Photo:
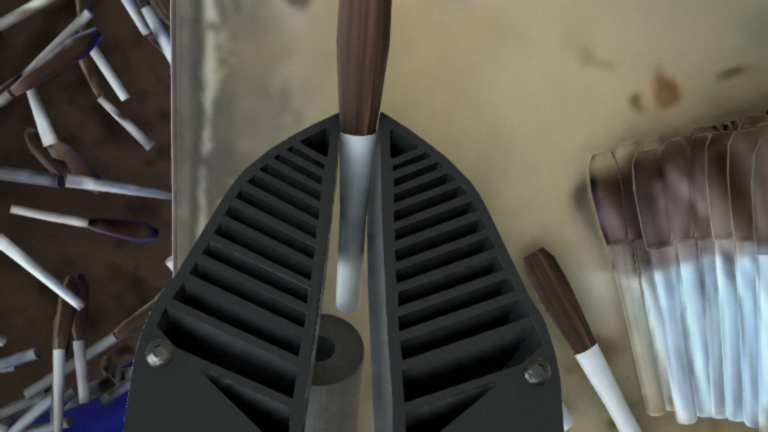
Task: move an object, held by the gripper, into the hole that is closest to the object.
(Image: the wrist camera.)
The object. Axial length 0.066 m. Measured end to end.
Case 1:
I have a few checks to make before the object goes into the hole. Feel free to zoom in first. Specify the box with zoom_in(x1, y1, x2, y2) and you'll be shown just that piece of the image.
zoom_in(210, 160, 470, 420)
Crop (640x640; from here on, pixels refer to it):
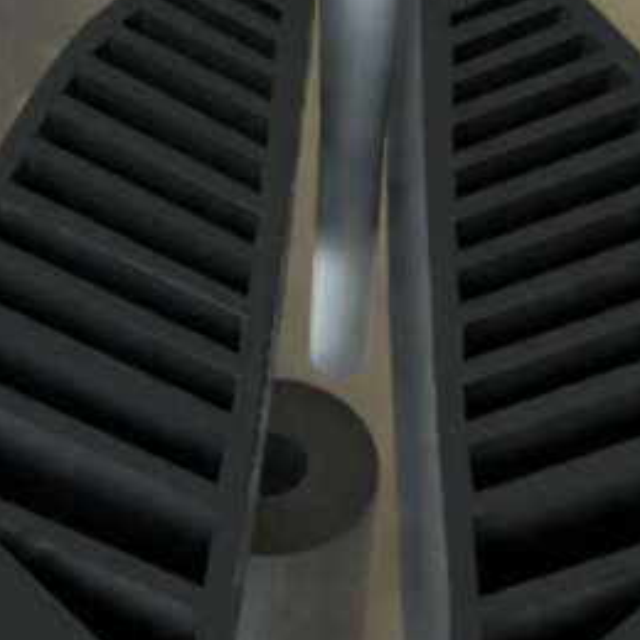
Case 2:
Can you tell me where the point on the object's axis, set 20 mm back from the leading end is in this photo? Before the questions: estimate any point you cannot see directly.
(350, 159)
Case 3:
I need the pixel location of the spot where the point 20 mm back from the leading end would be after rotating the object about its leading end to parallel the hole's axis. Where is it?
(350, 171)
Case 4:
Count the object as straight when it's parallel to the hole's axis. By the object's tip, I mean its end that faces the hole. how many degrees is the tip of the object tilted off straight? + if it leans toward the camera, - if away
+3°
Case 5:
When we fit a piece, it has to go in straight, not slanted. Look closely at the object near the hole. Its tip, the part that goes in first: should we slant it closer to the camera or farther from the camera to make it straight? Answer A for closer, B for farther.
B
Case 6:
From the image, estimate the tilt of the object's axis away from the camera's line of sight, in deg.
43
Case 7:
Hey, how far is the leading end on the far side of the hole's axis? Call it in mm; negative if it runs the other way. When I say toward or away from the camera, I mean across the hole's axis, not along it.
+8.4
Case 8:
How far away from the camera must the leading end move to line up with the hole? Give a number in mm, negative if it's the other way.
-8.4
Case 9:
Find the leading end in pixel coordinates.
(339, 356)
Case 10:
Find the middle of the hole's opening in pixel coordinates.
(268, 463)
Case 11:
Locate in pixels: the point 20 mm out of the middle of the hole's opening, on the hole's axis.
(273, 284)
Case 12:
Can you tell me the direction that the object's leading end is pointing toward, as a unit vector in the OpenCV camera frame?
[-0.06, 0.75, 0.66]
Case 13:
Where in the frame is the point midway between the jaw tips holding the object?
(358, 9)
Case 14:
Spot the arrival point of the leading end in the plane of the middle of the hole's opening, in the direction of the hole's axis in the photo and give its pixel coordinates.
(338, 377)
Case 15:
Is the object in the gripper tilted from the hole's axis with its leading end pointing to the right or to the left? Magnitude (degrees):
0°
